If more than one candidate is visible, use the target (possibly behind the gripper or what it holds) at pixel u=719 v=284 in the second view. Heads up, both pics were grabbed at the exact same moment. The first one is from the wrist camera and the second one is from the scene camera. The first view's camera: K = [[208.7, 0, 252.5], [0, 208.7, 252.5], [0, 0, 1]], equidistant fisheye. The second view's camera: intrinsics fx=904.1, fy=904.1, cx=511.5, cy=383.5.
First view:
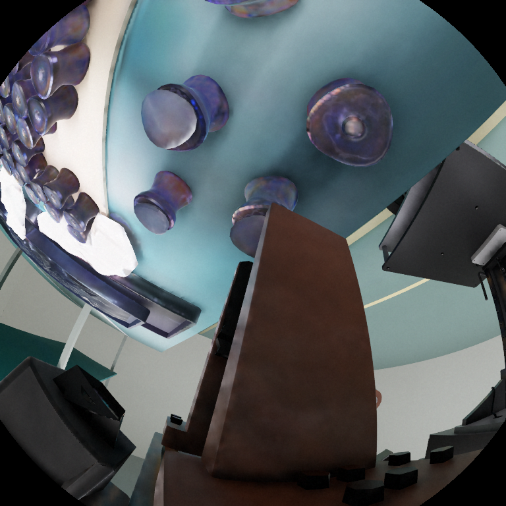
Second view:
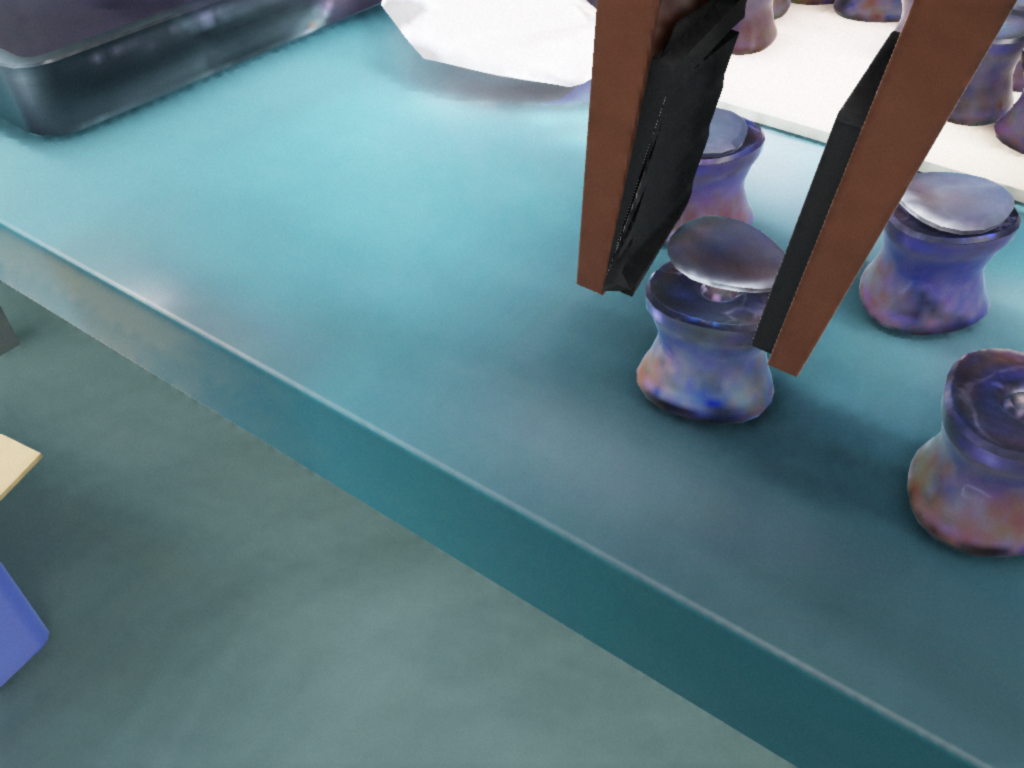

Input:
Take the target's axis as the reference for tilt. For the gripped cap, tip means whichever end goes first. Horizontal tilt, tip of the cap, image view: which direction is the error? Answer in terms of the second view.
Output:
Left

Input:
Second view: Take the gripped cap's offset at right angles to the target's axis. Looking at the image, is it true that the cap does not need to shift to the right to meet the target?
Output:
Yes
